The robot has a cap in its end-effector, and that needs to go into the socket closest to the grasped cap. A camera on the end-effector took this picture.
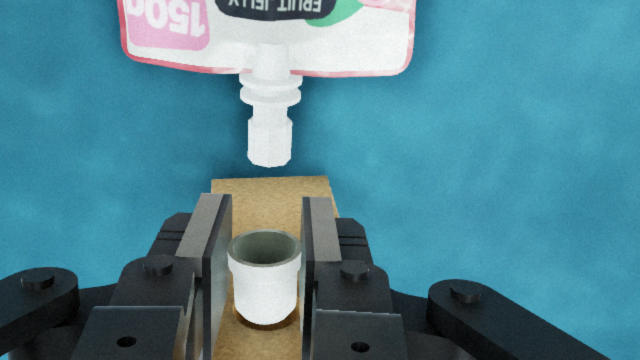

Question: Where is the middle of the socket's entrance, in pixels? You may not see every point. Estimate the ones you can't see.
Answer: (267, 306)

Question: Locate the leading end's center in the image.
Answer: (265, 308)

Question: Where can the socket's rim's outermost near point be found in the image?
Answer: (267, 331)

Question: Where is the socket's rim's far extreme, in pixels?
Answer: (267, 284)

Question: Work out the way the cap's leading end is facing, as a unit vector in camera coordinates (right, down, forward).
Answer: [-0.03, 0.90, 0.42]

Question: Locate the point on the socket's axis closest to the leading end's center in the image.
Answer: (267, 302)

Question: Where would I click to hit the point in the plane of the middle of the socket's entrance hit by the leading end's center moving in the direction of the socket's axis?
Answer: (265, 313)

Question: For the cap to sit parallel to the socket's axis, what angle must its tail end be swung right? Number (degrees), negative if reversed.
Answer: 0

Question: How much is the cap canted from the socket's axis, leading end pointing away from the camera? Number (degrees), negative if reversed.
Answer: -4

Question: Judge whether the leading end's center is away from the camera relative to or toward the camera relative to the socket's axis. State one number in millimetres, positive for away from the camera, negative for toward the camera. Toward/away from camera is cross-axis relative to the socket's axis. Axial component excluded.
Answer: -2

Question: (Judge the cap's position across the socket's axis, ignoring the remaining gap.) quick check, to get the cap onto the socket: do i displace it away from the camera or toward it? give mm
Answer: away from the camera, 2 mm

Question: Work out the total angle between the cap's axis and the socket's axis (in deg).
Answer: 4
